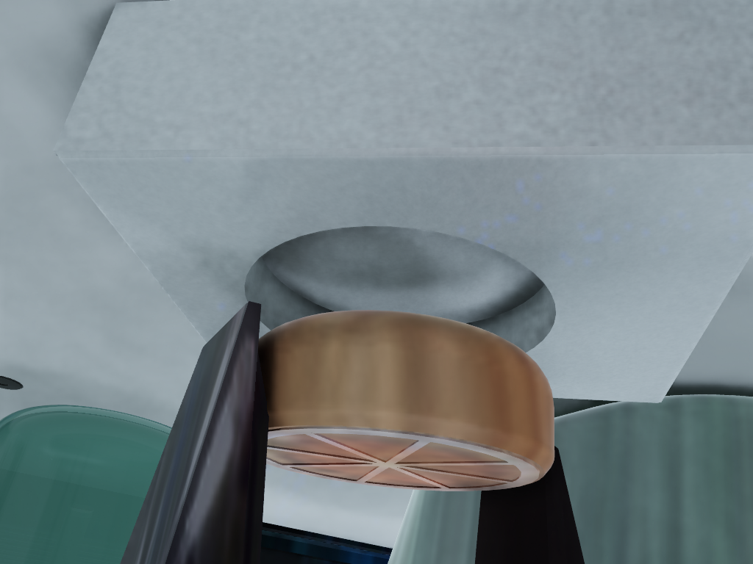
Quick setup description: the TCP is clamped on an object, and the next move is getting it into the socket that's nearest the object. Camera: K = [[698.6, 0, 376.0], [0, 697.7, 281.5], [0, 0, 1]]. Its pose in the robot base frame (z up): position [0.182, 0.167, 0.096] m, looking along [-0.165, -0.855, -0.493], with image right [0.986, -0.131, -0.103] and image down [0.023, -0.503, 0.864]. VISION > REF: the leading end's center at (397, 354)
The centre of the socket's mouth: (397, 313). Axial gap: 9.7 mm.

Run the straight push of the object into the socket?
No. Swing the object's tail end 5 deg toward the camera, pivoting on its leading end. Move the object 2.6 mm away from the camera. Then push it straight in.
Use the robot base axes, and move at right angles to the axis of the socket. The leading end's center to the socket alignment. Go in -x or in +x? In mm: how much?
1.1 mm -x
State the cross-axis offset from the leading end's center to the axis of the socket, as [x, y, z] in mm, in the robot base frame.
[-1.1, -2.5, 0.0]
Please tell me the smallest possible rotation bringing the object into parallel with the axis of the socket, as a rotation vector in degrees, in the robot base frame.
[-5, 0, 0]
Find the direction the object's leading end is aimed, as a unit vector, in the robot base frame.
[0.01, 0.09, -1.00]
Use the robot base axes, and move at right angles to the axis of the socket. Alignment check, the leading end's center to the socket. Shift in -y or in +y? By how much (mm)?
2.5 mm -y
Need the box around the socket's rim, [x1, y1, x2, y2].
[244, 226, 555, 373]
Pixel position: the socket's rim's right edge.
(551, 328)
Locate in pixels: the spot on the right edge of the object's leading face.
(527, 366)
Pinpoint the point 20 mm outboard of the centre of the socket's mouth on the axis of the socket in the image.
(387, 411)
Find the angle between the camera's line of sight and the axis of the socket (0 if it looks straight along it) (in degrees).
63
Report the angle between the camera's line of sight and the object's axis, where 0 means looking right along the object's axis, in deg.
71
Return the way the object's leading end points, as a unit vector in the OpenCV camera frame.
[0.10, -0.90, 0.42]
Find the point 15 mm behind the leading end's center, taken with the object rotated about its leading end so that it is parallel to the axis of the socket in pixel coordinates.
(389, 432)
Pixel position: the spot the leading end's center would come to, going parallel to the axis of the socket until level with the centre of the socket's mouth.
(401, 307)
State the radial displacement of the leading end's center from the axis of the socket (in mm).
2.7
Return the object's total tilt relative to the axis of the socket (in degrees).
5
